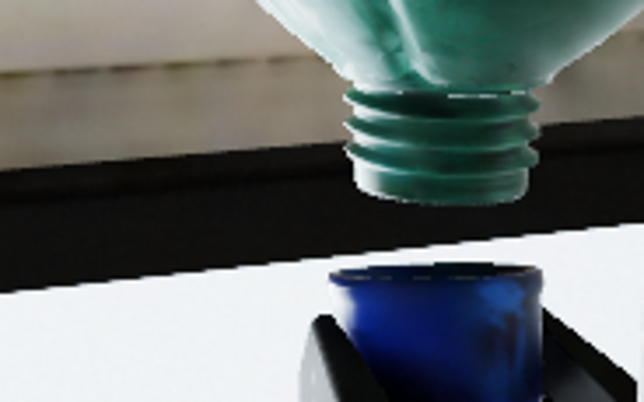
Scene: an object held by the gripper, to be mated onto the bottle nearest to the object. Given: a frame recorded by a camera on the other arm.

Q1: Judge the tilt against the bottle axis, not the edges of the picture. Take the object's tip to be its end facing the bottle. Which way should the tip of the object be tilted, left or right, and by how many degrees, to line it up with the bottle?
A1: Right, 4 degrees
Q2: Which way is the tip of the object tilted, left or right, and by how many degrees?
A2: Left, 4 degrees
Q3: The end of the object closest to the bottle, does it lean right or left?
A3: It leans left.
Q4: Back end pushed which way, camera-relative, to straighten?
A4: Away from the camera.
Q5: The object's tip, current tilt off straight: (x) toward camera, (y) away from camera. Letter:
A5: y
